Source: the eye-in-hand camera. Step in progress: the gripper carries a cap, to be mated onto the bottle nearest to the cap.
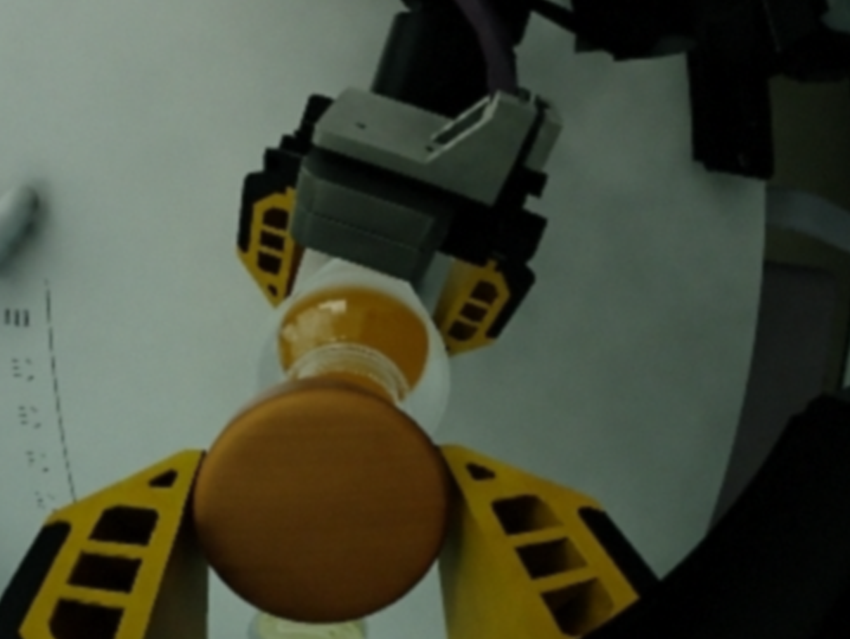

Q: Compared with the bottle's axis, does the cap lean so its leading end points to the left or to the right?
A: Left

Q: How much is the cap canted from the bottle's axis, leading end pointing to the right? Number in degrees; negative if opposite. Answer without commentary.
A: -7

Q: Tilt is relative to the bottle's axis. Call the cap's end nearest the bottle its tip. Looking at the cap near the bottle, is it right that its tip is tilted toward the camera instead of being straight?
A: No

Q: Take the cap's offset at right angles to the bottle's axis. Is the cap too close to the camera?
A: No.

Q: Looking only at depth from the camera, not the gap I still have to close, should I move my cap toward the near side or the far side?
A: Toward the near side.

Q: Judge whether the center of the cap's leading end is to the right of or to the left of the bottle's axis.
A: Left

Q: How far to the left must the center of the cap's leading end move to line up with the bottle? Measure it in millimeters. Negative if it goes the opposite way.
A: -3

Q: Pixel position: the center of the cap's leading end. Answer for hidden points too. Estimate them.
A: (317, 479)

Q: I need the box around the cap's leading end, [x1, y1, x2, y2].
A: [212, 376, 419, 571]

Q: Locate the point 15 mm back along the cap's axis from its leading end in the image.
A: (321, 499)

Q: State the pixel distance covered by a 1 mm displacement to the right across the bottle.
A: 4.1

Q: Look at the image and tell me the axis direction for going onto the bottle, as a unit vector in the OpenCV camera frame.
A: [0.06, -0.12, 0.99]

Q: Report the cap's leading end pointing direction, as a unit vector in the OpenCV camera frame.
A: [-0.10, 0.10, 0.99]

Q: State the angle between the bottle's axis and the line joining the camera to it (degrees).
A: 24

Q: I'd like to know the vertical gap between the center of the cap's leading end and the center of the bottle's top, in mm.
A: 11

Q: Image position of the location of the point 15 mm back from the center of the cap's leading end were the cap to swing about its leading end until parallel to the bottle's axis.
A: (309, 513)

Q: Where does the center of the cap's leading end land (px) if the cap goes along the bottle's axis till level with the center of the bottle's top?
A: (321, 459)
